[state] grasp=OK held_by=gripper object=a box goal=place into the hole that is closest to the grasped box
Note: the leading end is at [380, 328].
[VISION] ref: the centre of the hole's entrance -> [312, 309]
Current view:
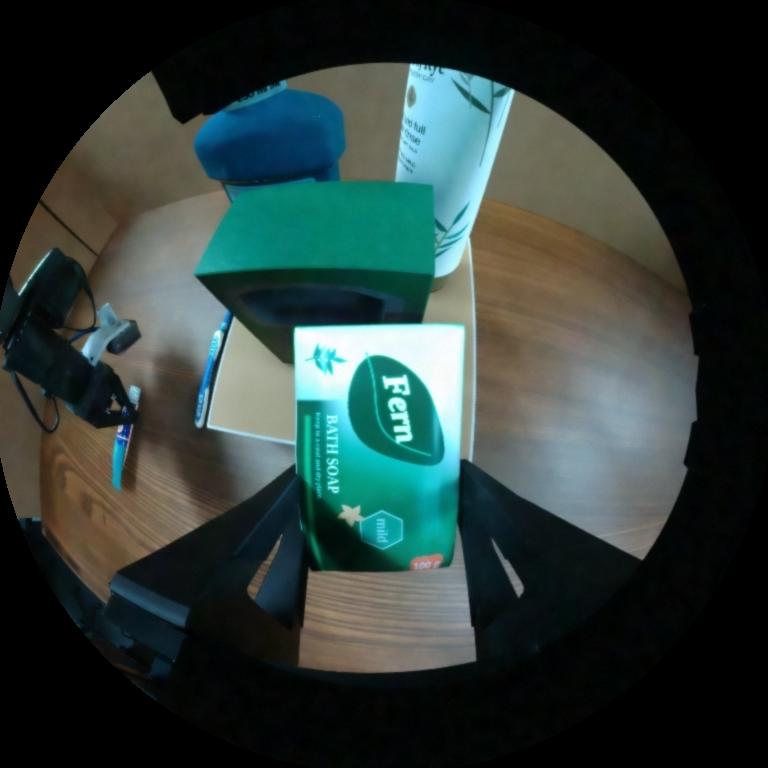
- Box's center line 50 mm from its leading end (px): [382, 470]
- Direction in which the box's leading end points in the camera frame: [-0.01, -1.00, 0.03]
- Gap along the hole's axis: 7.3 mm
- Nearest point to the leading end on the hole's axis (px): [309, 326]
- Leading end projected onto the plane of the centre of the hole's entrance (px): [382, 310]

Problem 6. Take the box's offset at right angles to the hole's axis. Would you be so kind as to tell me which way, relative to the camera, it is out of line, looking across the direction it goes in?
Toward the camera

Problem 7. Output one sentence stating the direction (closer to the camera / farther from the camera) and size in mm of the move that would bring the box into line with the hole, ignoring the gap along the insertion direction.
Move it 8.0 mm farther from the camera.

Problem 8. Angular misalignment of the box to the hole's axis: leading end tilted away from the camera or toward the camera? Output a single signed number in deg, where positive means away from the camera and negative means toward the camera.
-11.2

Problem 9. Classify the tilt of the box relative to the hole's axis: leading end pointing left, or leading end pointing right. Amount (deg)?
Left, 8.5°

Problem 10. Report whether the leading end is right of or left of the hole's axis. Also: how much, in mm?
Right, 25.6 mm

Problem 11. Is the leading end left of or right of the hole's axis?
Right
